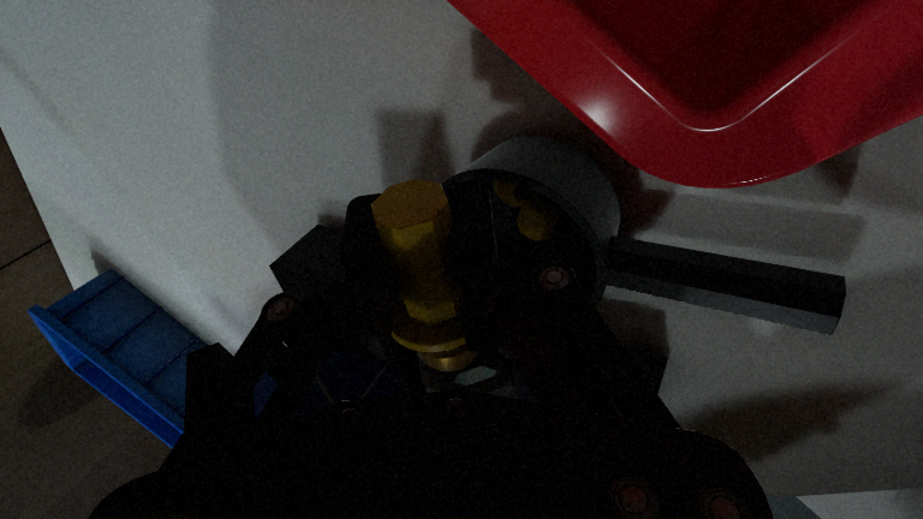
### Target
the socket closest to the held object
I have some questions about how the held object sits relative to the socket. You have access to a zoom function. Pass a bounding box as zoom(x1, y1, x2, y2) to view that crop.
zoom(260, 90, 620, 450)
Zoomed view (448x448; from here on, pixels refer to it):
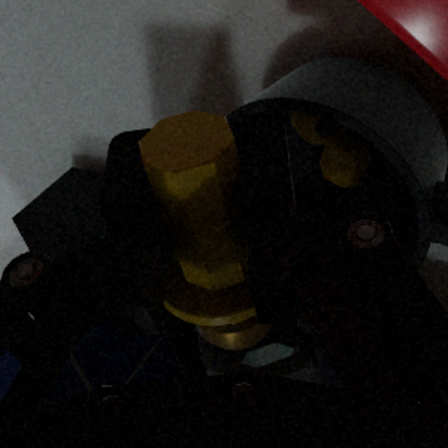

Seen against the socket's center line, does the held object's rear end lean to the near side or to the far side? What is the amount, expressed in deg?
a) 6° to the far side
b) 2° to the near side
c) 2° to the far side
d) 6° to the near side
d

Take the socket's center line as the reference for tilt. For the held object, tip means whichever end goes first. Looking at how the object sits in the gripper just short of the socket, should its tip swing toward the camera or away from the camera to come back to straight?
Its tip should swing 6° toward the camera.
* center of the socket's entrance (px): (260, 326)
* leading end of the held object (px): (238, 321)
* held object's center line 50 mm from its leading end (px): (188, 148)
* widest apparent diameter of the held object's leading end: 72 px
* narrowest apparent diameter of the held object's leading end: 59 px
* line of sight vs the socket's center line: 41°
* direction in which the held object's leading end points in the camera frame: [0.15, 0.70, 0.70]
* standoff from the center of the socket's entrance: 3.9 mm
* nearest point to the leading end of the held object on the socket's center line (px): (257, 315)
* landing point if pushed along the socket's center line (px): (241, 332)
